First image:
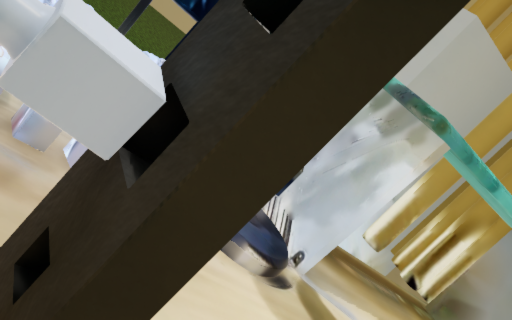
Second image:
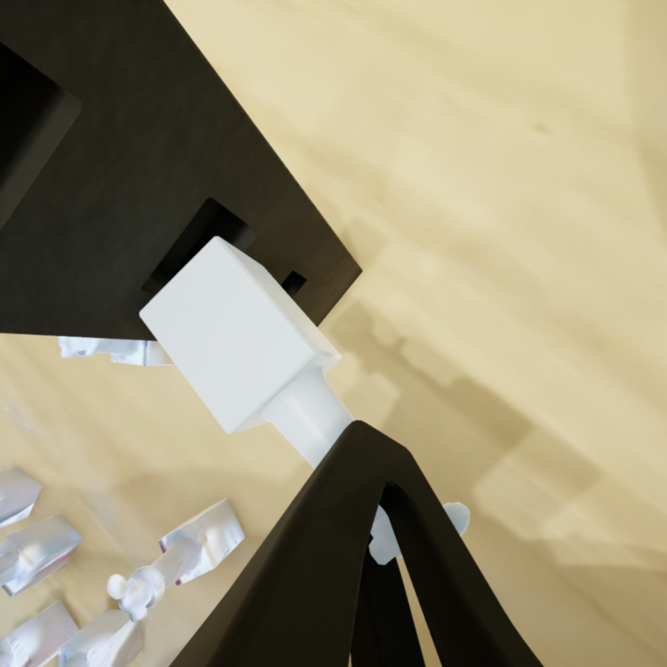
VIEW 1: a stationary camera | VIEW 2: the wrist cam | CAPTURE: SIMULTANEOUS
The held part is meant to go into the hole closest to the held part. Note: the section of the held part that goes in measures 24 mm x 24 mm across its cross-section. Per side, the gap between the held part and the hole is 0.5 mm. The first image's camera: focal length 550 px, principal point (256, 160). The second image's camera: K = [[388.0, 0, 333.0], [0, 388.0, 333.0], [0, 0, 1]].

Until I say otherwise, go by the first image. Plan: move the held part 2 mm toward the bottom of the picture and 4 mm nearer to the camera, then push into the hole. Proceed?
Not yet. Swing the held part's tail end 4° toward the bottom of the picture and 6° nearer to the camera, pivoting on its leading end. Roll it 2° anticlockwise, as seen from its tail end. Then make that move, and push it straight in.

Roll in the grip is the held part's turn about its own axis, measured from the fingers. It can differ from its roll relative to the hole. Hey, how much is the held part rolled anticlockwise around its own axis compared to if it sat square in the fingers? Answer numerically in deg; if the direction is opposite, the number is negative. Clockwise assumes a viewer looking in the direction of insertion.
-22
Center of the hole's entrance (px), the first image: (150, 133)
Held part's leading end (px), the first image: (136, 113)
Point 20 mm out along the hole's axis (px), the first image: (90, 94)
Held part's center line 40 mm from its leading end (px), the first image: (9, 14)
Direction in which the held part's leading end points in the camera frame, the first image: [0.67, 0.56, 0.48]
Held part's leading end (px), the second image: (206, 286)
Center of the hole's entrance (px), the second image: (206, 258)
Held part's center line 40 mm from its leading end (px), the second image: (313, 417)
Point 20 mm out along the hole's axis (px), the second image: (264, 310)
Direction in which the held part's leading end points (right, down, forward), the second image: [-0.65, -0.73, 0.23]
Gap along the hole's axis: 5 mm
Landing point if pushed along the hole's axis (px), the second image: (192, 273)
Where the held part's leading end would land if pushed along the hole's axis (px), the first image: (149, 122)
